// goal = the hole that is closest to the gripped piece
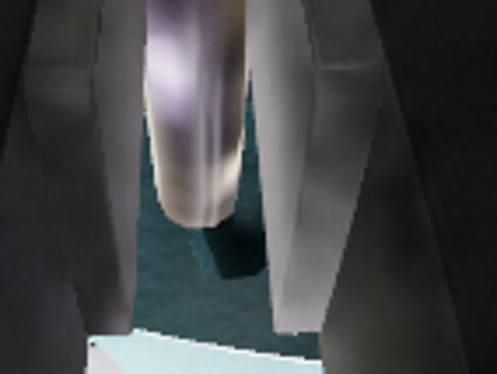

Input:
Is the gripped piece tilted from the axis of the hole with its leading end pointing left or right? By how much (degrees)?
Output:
left, 9°
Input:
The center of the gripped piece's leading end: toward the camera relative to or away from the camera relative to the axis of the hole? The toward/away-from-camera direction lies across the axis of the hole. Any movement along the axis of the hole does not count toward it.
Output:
away
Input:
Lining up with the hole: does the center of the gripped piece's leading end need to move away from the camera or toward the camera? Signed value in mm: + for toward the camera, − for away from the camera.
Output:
2.8
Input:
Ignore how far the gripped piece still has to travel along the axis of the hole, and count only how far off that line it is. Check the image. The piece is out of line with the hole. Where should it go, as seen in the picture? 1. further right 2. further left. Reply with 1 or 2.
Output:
1
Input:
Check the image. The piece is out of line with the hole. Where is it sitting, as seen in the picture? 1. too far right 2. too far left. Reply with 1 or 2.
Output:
2
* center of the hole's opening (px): (236, 238)
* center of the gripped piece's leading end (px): (198, 195)
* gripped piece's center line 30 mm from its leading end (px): (195, 57)
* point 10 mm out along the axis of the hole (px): (226, 209)
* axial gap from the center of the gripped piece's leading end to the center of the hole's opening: 11.3 mm
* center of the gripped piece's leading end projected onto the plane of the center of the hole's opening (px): (211, 229)
